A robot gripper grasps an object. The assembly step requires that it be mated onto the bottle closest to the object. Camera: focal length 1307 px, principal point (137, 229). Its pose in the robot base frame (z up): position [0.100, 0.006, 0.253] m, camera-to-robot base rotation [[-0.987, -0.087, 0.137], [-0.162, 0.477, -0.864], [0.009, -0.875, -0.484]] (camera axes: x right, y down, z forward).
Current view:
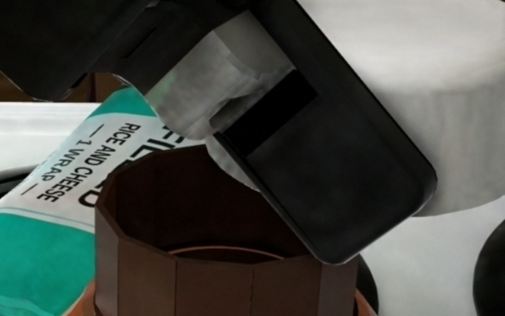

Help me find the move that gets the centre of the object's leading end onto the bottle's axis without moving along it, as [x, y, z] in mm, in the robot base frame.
[22.1, 0.6, 0.0]
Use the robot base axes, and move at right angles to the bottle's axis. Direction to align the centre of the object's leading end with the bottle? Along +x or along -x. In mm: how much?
+x, 22.1 mm
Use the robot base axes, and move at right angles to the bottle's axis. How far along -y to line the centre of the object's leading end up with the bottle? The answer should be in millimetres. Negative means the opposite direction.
-0.6
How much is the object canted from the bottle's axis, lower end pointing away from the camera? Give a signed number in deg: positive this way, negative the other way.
-0.8
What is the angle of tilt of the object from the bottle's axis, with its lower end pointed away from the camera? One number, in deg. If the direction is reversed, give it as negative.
-0.8
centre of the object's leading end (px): (363, 145)
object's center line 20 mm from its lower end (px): (375, 33)
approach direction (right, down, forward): [-0.01, 0.87, 0.48]
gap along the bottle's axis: 12.1 mm
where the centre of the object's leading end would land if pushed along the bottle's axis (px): (356, 208)
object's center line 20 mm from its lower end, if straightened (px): (374, 34)
